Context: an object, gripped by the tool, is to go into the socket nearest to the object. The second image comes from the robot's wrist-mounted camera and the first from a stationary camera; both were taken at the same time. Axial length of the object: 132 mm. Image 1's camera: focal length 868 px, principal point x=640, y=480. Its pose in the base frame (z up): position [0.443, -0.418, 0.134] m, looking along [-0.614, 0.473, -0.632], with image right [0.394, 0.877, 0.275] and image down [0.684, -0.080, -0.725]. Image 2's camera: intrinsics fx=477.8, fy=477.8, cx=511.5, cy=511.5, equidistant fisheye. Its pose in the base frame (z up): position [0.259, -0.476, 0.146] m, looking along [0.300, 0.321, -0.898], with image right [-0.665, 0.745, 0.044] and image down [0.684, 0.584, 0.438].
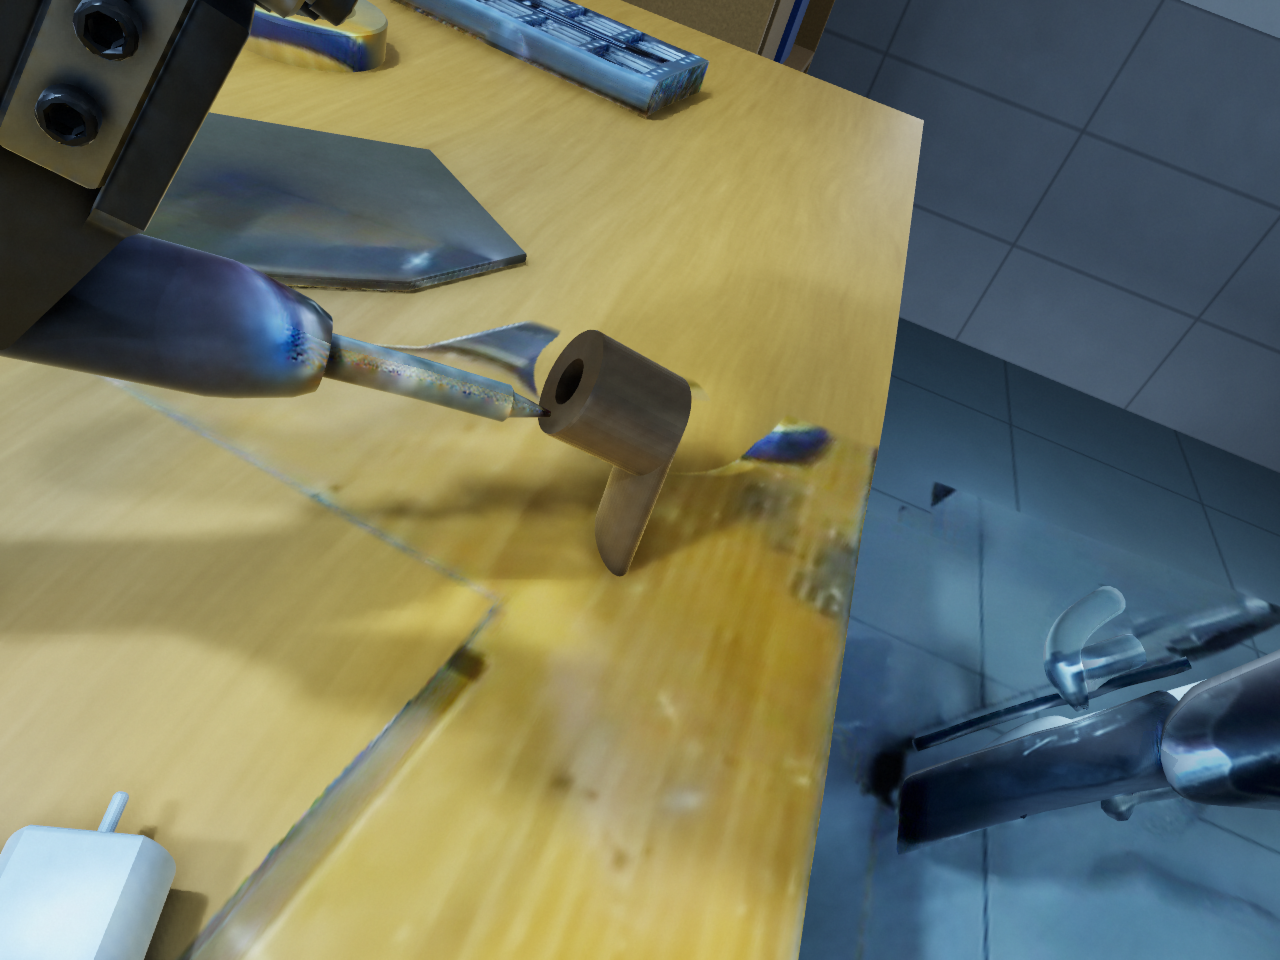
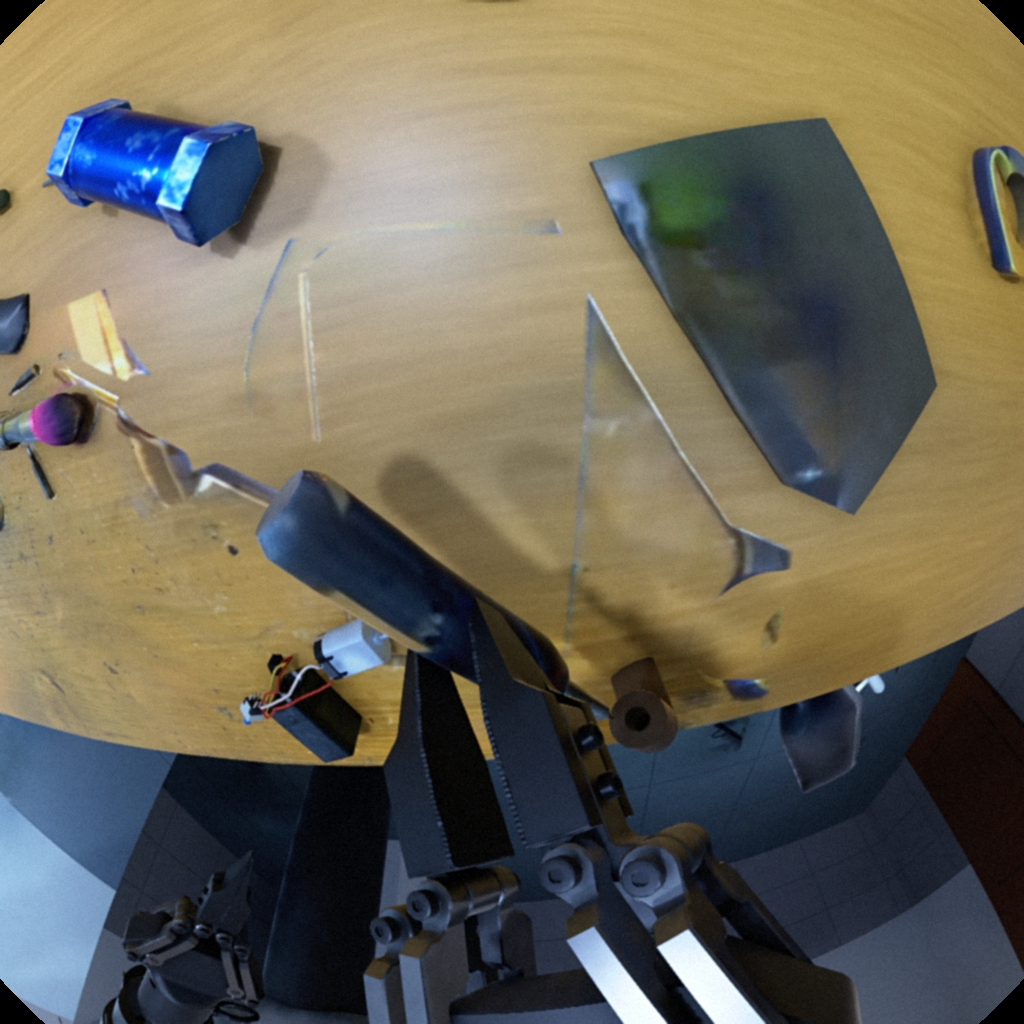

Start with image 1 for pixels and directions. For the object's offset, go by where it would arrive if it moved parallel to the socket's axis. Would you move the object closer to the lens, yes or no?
No

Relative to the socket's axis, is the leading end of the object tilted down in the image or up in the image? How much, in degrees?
up, 11.7°

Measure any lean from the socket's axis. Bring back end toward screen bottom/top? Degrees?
Toward screen top, 11.7°
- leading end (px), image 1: x=551, y=414
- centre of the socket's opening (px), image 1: x=569, y=381
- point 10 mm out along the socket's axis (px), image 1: x=523, y=358
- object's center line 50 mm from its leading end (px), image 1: x=255, y=347
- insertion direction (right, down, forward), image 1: [0.78, 0.36, 0.51]
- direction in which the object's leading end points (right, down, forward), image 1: [0.85, 0.17, 0.50]
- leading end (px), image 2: x=612, y=718
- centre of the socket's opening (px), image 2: x=637, y=718
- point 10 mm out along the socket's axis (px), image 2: x=629, y=714
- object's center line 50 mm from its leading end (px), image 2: x=529, y=670
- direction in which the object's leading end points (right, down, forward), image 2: [0.62, 0.57, 0.54]
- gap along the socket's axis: 2 mm
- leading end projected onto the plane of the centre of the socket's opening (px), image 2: x=615, y=719
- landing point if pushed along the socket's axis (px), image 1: x=562, y=419

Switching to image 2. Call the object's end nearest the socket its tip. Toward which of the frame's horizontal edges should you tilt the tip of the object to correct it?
Toward the top edge

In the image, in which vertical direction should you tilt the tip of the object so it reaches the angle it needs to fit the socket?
Up
